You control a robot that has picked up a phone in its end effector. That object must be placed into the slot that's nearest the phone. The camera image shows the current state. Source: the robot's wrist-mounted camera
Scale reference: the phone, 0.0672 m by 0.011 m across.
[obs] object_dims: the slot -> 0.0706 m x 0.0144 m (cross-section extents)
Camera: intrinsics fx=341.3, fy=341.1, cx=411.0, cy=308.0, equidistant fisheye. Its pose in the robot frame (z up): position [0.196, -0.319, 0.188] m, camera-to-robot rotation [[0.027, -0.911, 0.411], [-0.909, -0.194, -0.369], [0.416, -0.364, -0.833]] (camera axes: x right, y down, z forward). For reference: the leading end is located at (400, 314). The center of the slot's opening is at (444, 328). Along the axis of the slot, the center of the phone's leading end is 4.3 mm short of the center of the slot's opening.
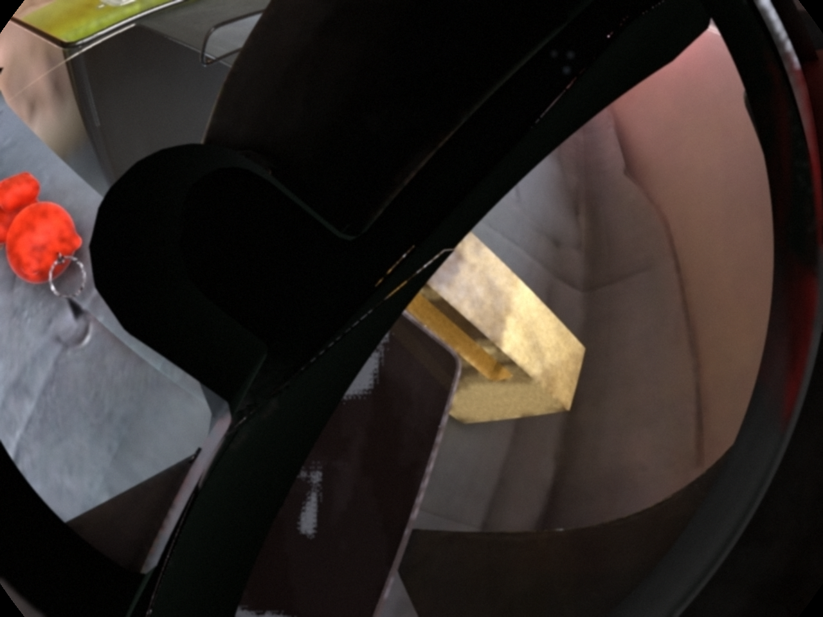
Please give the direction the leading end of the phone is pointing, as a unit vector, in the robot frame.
[0.92, -0.37, -0.14]
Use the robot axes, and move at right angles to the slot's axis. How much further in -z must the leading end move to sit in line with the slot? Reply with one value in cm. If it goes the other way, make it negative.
-0.5
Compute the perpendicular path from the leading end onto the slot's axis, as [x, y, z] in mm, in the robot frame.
[-8.4, -14.7, 5.4]
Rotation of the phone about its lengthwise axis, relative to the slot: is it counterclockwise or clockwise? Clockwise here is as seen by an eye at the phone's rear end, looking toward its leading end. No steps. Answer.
clockwise
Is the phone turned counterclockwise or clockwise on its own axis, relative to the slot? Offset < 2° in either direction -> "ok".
clockwise
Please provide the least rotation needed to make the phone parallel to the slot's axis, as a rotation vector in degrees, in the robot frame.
[-4, -7, -7]
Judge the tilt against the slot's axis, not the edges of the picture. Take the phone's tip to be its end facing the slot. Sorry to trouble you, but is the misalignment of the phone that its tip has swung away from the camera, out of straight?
Yes
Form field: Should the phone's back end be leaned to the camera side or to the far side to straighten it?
The back end should be leaned 6.3° to the far side.
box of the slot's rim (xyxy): [369, 262, 514, 381]
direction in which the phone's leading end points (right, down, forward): [0.31, -0.71, 0.63]
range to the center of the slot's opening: 13.7 cm
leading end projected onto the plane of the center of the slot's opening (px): (405, 307)
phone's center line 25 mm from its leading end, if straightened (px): (367, 363)
